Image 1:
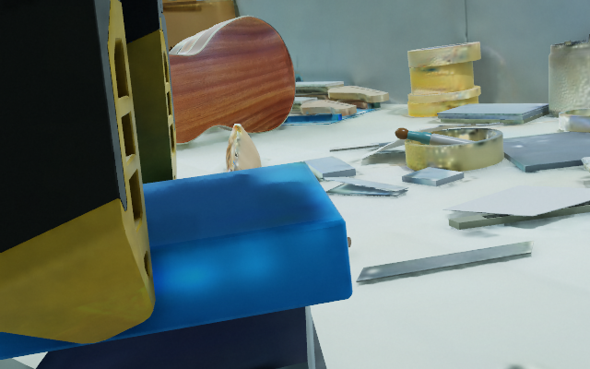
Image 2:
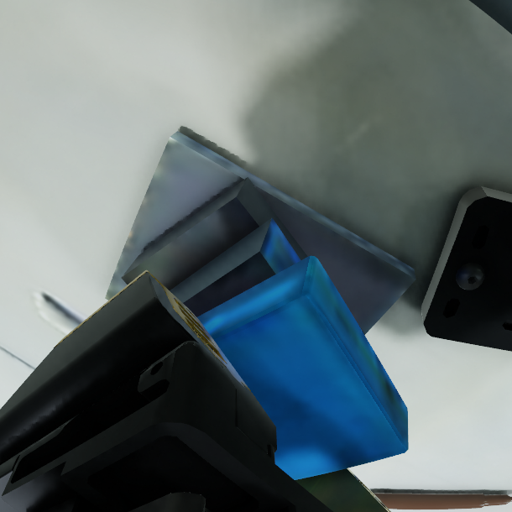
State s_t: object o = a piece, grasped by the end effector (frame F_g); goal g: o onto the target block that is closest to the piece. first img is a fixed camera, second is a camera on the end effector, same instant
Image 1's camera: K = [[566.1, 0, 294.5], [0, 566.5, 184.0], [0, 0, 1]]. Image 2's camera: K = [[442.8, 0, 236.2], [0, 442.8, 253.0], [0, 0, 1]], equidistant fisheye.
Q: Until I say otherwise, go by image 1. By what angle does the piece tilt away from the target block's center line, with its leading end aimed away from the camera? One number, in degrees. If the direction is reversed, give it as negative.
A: 1

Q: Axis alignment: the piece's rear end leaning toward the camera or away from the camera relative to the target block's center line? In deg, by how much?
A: 1 degree toward

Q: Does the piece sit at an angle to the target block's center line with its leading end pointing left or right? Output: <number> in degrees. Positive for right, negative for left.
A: -1

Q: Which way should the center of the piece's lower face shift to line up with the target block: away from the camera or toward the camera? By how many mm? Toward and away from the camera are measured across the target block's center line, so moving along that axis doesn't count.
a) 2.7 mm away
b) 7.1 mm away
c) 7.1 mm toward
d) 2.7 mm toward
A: d

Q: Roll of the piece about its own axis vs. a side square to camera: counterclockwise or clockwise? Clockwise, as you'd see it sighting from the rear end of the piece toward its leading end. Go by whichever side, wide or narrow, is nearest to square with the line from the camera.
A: Clockwise
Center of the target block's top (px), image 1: (184, 322)
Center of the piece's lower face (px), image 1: (147, 279)
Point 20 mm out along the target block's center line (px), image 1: (170, 253)
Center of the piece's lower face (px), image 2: (247, 387)
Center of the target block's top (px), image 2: (237, 365)
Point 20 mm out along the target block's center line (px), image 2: (224, 404)
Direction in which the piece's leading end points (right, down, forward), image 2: [0.25, -0.50, 0.83]
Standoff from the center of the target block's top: 13.4 mm
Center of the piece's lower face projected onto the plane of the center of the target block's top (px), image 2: (255, 361)
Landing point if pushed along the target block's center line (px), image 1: (157, 325)

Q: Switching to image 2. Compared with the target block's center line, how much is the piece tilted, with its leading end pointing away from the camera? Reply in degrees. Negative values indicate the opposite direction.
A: 0
